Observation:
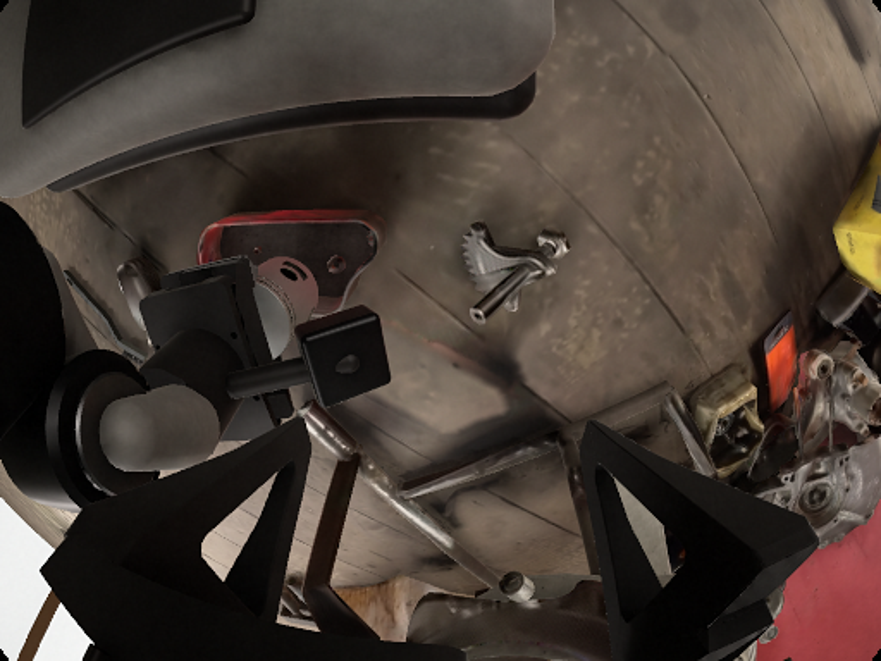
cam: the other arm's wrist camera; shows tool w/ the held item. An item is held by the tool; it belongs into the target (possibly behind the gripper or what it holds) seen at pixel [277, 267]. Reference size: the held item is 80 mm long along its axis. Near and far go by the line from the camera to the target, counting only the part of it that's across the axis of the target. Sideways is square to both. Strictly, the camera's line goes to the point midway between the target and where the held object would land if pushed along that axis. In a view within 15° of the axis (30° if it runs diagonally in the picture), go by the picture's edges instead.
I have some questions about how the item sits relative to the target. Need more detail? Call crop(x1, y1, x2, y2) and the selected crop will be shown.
crop(170, 100, 490, 420)
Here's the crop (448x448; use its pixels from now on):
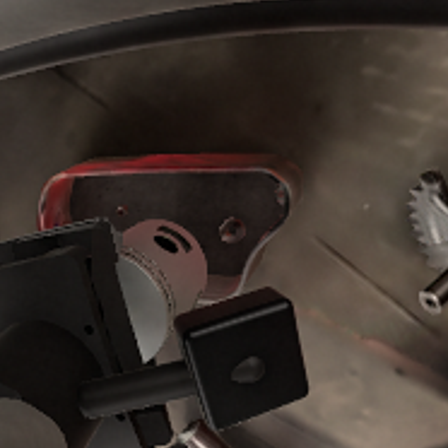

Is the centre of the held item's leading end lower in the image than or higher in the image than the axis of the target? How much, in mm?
22 mm lower

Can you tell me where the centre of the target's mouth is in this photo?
[149, 234]

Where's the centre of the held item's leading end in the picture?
[159, 269]

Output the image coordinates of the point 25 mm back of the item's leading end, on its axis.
[145, 282]

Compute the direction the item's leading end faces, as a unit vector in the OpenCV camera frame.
[-0.01, -0.40, 0.91]

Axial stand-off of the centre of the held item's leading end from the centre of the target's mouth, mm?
Can't tell exactly at this size: about 0 to 27 mm. A closer look would help.

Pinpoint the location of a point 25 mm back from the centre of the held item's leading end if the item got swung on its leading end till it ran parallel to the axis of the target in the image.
[144, 284]

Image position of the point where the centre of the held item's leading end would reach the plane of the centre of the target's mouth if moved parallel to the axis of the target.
[161, 267]
